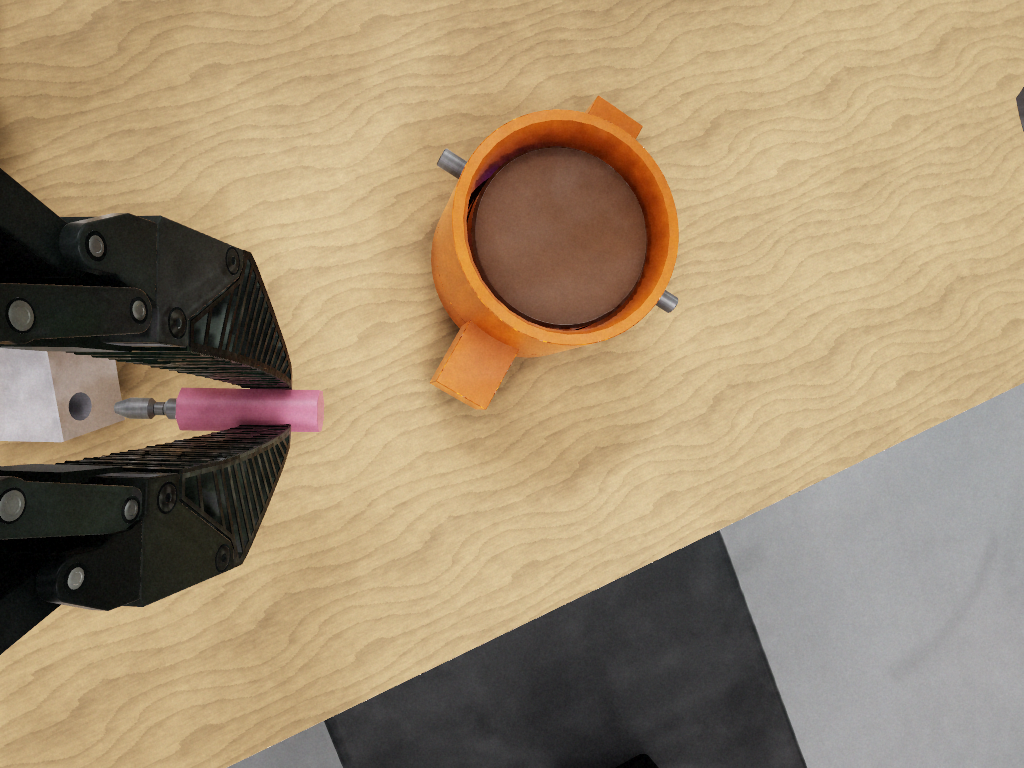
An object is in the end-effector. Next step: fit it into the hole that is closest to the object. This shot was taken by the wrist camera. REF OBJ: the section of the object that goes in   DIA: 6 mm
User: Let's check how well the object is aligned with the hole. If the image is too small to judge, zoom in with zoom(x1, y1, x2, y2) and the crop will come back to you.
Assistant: zoom(0, 300, 220, 520)
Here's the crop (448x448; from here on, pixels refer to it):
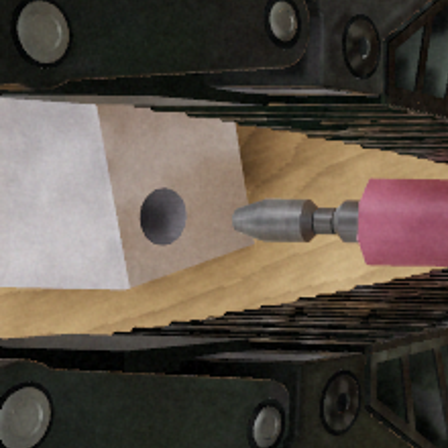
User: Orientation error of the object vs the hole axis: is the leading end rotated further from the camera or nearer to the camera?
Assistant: Nearer
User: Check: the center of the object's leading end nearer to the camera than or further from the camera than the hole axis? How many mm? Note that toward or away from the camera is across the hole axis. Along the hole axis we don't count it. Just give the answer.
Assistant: Nearer, 4 mm
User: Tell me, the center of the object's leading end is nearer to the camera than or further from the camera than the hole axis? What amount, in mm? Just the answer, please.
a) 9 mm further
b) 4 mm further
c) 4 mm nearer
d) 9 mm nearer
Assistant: c
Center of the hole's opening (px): [163, 216]
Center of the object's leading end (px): [235, 219]
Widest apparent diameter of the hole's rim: 58 px
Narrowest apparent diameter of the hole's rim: 46 px
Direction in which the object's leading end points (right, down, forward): [-0.99, -0.02, -0.12]
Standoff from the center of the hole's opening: 15 mm
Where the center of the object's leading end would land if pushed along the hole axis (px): [141, 218]
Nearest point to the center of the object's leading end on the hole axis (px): [256, 217]
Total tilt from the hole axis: 18°
